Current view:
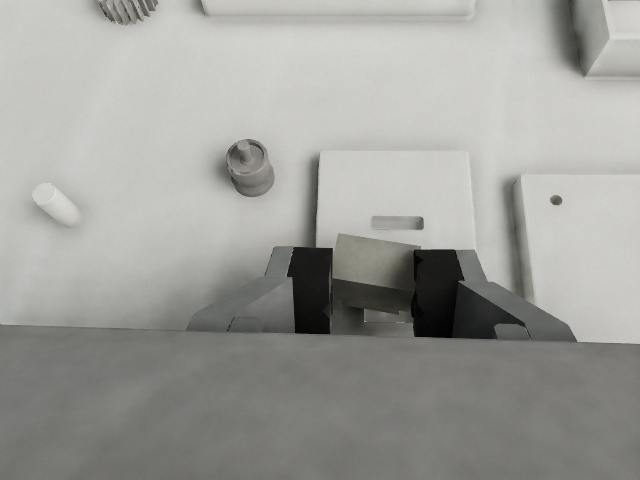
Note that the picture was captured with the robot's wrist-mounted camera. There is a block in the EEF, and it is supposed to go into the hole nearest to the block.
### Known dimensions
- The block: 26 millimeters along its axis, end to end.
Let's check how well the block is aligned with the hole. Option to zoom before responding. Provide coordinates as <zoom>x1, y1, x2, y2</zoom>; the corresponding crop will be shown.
<zoom>280, 190, 460, 370</zoom>
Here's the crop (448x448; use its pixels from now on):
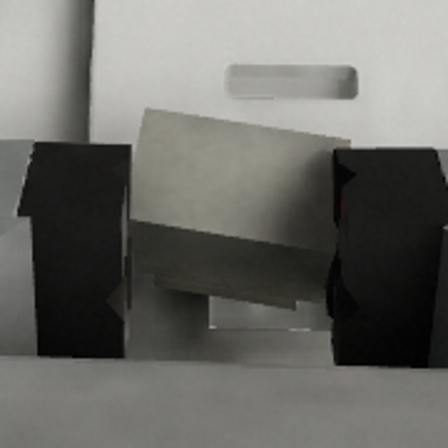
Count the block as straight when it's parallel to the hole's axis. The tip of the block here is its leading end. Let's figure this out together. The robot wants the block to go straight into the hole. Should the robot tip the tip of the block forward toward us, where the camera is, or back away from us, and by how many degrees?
Back away from us, 3 degrees.
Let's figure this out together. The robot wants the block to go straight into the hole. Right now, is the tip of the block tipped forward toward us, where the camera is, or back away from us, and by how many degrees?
Forward toward us, 3 degrees.
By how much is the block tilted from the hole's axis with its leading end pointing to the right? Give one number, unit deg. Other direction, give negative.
2
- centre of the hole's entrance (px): (287, 287)
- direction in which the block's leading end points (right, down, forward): [0.06, 0.42, 0.90]
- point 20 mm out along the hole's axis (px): (305, 238)
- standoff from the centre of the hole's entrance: 4.4 mm
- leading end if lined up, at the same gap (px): (291, 277)
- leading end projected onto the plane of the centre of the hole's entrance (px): (227, 275)
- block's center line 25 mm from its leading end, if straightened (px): (242, 196)
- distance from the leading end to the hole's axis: 7.2 mm
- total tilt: 3°
